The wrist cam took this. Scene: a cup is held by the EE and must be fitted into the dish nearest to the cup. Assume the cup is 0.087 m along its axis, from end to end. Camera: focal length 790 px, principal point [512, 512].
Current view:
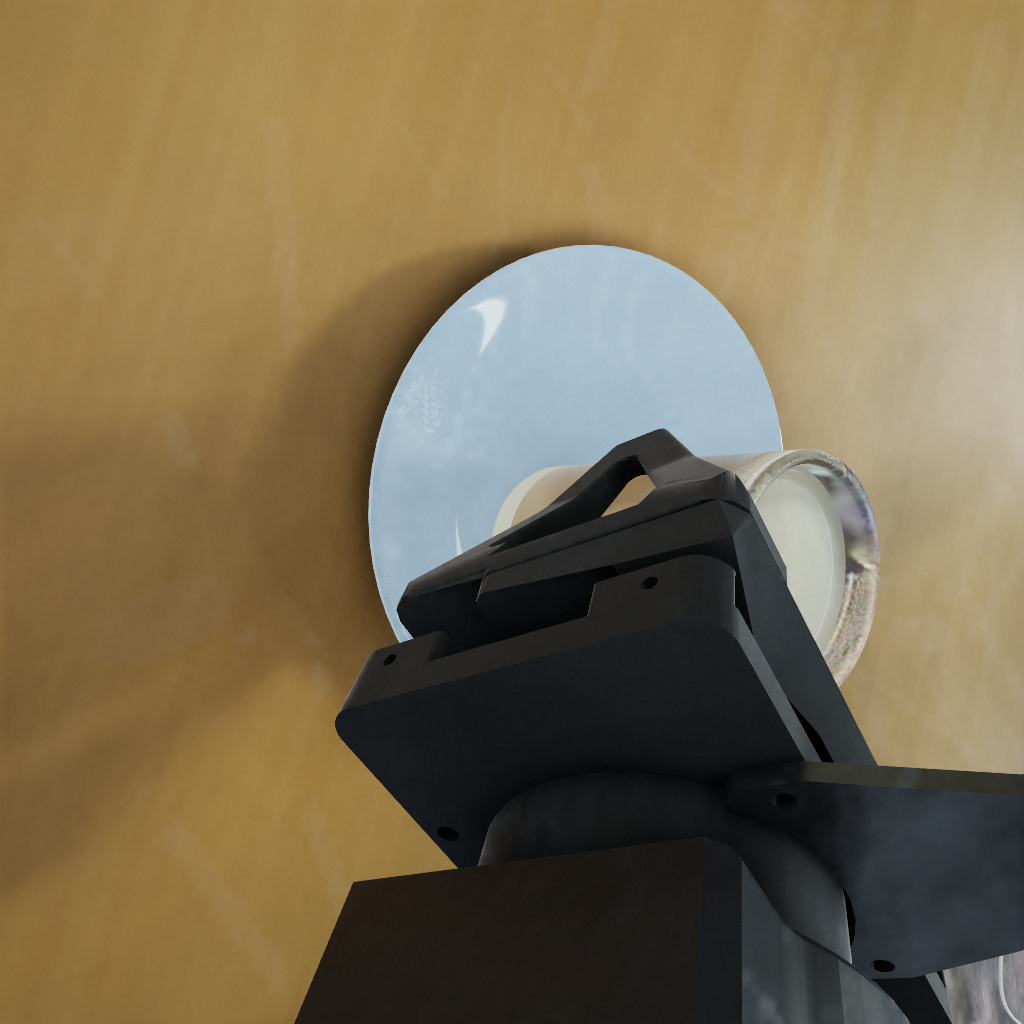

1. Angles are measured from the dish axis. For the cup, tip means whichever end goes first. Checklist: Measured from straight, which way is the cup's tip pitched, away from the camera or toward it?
The tip is pitched 5° toward the camera.
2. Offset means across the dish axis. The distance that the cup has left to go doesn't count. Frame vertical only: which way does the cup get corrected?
Toward the top
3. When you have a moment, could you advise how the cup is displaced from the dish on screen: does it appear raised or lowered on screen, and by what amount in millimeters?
Lowered, 16.3 mm
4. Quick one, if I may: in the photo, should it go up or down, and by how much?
Up, 16.3 mm
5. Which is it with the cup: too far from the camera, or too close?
Too close to the camera, 19.8 mm.
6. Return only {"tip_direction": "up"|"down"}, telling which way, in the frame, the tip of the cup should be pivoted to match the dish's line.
{"tip_direction": "up"}
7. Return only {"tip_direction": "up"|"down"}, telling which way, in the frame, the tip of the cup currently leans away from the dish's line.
{"tip_direction": "down"}
